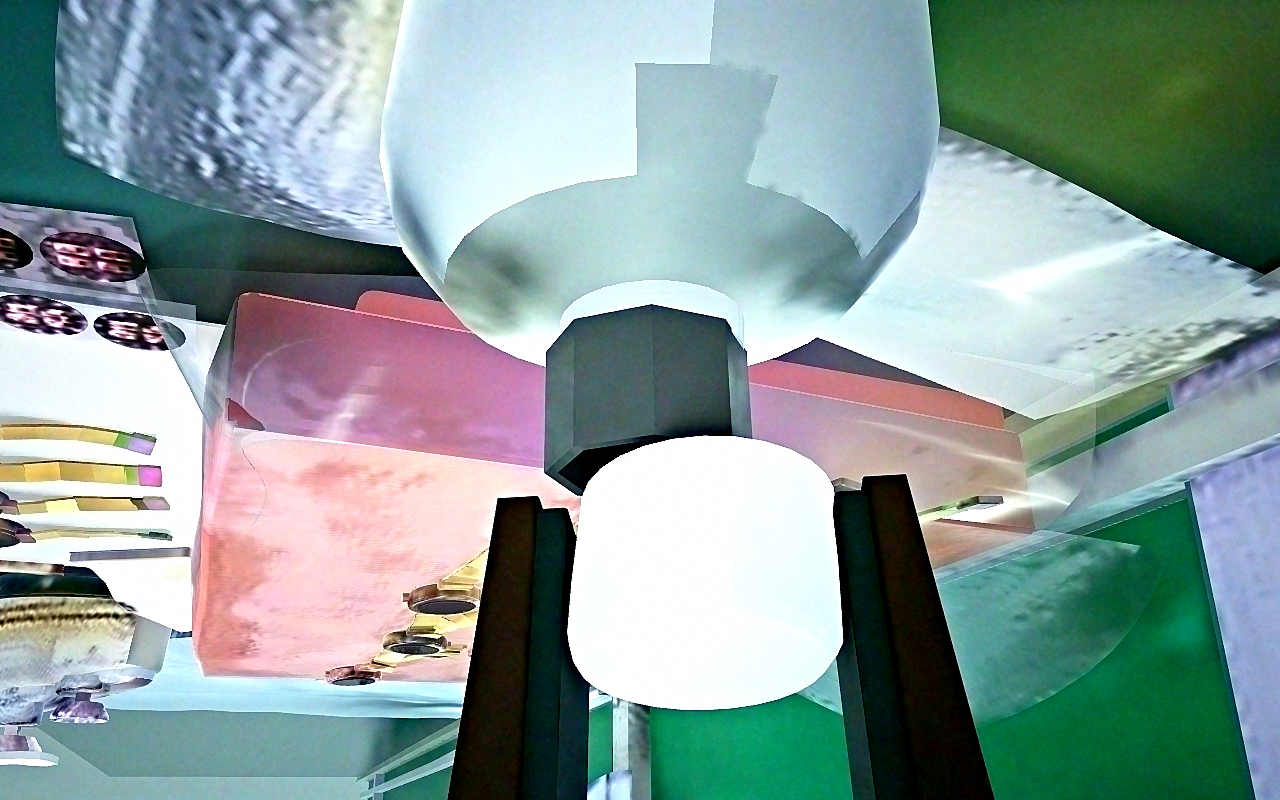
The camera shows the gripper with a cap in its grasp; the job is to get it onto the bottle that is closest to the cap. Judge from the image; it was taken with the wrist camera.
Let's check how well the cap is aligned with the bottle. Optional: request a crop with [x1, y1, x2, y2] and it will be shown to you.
[390, 180, 1010, 800]
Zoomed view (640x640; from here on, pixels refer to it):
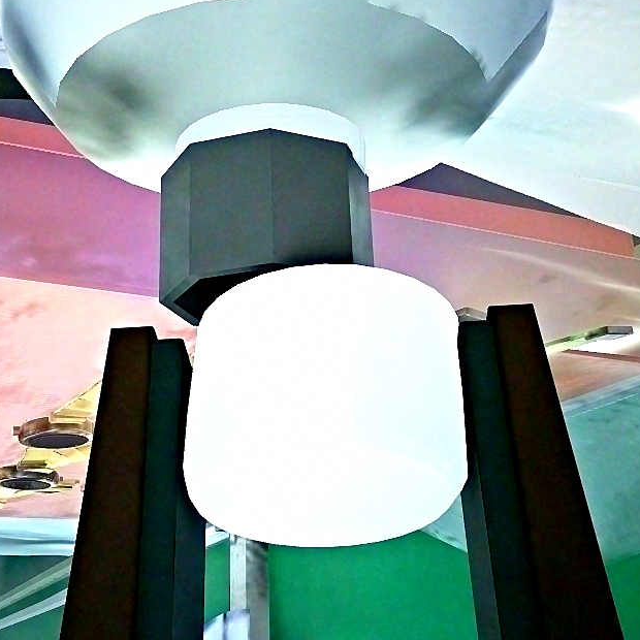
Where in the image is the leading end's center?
[327, 337]
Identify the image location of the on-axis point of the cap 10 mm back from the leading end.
[330, 422]
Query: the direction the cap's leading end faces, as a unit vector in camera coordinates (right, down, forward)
[0.00, -0.81, 0.59]
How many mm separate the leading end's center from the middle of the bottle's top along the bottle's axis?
4.1 mm
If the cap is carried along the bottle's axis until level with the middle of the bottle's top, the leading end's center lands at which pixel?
[325, 300]
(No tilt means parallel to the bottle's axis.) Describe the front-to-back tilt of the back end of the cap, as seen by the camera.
Leaning toward the camera
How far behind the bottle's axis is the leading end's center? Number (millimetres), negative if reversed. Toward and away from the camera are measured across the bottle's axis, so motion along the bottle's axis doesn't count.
0.5
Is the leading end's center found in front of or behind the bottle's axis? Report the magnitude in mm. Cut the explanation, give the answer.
0.5 mm behind
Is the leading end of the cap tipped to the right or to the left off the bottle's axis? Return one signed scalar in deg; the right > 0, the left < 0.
1
